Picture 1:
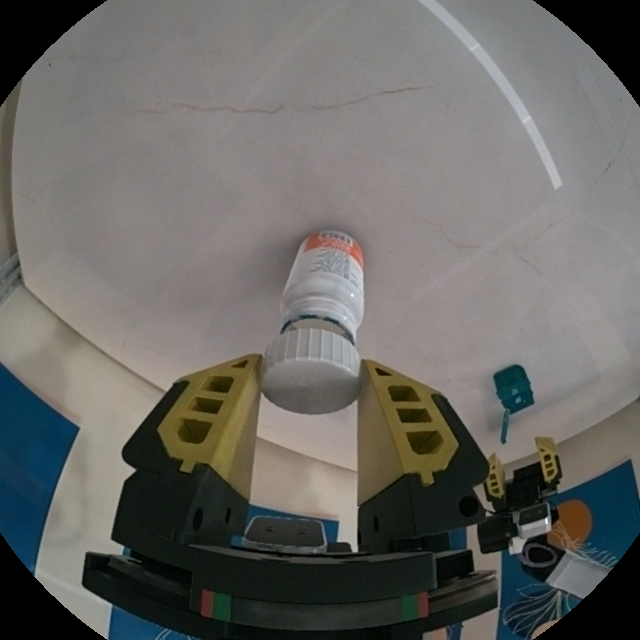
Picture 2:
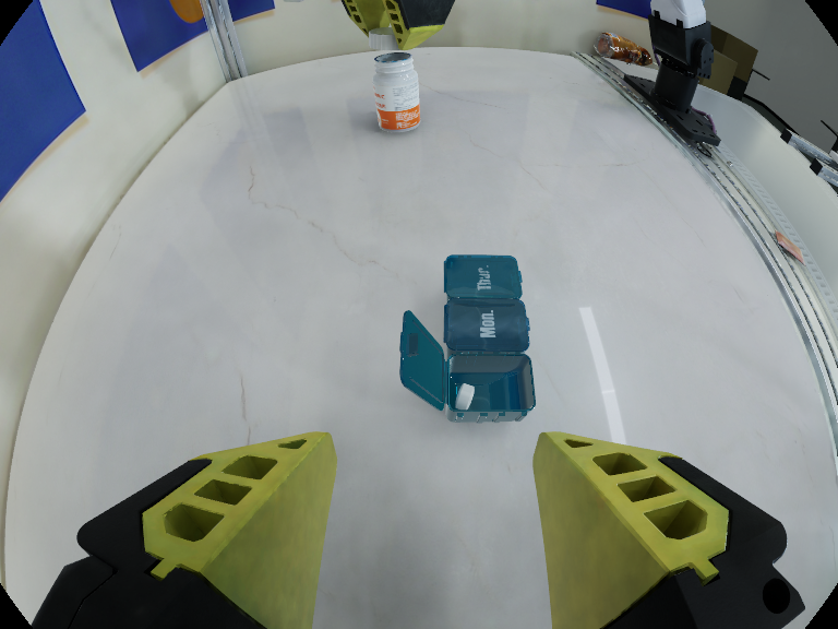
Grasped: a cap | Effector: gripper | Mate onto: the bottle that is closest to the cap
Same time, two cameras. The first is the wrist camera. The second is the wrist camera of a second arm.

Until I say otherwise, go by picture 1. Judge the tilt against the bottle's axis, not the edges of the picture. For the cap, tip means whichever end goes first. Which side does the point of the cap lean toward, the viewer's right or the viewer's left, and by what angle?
The viewer's left, 4.6°
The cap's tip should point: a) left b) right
b
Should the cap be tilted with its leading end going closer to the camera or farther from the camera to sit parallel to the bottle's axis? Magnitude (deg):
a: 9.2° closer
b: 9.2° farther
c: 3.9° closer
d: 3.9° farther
c
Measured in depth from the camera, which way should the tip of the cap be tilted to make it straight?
Toward the camera
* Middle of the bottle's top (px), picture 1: (316, 343)
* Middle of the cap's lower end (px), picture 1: (311, 362)
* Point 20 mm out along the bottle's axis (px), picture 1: (310, 379)
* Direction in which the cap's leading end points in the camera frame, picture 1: [0.03, -0.66, 0.75]
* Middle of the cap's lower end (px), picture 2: (391, 45)
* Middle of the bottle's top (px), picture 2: (393, 56)
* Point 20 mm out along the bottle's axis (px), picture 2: (391, 37)
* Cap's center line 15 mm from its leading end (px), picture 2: (392, 30)
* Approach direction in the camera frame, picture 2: [0.05, 0.53, 0.85]
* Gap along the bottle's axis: 12 mm
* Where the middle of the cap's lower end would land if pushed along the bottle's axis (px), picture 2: (392, 56)
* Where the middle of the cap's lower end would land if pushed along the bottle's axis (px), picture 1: (314, 342)
